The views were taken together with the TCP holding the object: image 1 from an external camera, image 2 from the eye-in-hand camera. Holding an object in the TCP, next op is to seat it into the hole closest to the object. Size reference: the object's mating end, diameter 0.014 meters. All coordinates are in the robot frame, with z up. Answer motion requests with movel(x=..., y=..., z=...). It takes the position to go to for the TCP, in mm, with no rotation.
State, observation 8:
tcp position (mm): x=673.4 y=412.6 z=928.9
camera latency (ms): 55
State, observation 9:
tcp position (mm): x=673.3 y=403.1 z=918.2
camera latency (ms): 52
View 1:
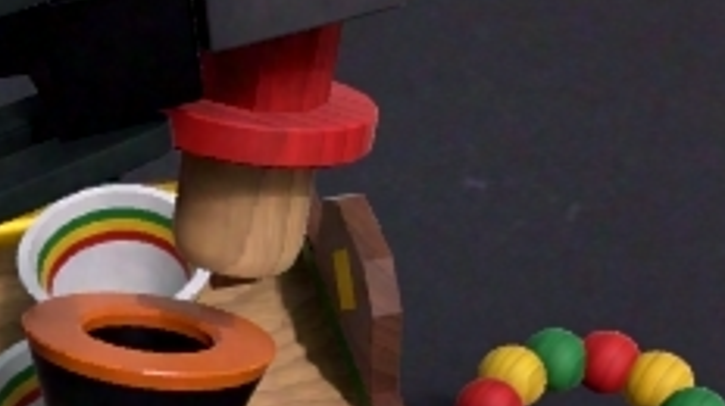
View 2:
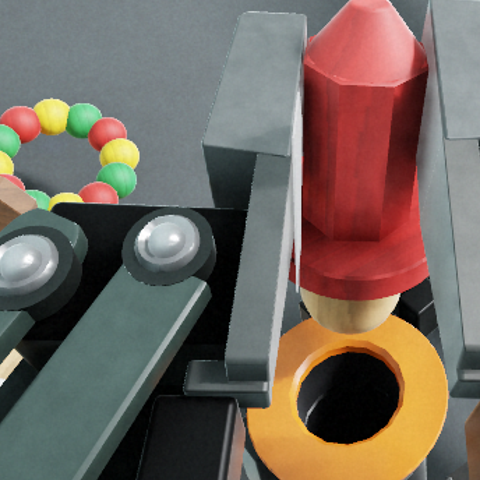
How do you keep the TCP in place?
movel(x=673.3, y=403.1, z=918.2)
